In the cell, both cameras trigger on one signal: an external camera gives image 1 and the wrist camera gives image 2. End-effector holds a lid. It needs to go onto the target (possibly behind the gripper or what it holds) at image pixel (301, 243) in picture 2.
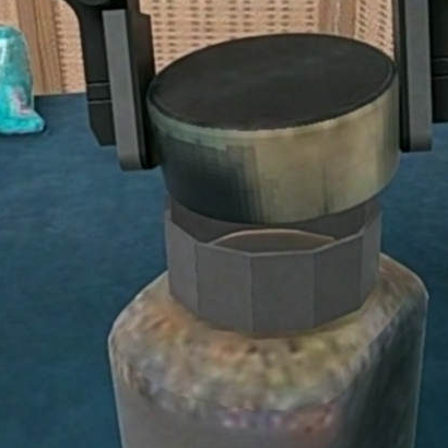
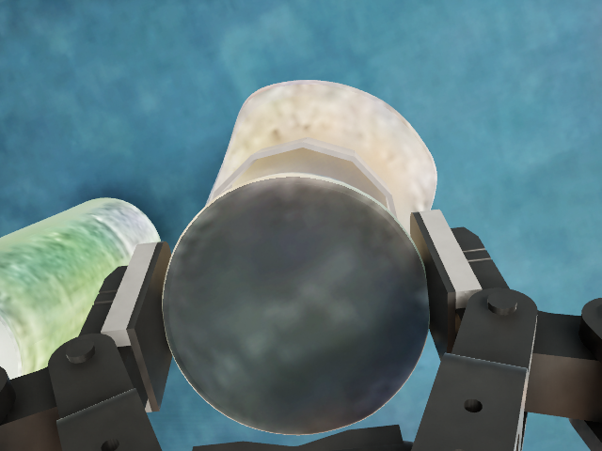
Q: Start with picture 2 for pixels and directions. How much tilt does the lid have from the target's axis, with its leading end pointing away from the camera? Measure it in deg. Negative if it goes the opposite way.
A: 6

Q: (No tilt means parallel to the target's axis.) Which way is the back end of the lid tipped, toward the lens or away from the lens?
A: Toward the lens

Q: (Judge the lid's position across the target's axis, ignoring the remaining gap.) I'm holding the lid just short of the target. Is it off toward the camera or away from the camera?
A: It's off away from the camera.

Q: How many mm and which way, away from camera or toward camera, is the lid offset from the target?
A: 9.9 mm away from the camera.

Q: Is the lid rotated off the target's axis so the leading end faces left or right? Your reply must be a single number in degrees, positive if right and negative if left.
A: -3

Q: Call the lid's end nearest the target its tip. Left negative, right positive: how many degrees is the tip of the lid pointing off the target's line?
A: -3°

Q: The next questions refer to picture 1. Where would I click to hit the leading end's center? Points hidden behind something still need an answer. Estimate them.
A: (280, 163)

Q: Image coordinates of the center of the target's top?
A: (271, 203)

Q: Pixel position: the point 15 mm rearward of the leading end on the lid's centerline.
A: (275, 109)

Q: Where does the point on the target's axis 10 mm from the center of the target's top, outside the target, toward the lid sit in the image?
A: (271, 166)

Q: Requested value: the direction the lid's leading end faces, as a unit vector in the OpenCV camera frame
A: [0.09, 0.84, 0.53]

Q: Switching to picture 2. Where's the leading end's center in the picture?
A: (296, 286)

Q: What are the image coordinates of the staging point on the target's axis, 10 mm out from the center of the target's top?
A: (298, 252)

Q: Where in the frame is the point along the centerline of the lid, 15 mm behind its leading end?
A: (295, 299)

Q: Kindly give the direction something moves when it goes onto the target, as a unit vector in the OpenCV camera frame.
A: [0.08, -0.21, 0.98]

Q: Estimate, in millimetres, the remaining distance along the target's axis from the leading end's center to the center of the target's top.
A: 6.9 mm

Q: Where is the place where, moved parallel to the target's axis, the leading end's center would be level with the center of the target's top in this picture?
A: (298, 278)

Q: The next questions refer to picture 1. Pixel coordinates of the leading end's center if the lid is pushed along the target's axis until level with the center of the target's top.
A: (281, 187)

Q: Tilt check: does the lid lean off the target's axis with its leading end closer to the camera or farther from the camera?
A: farther

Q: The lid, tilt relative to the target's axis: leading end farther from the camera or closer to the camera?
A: farther
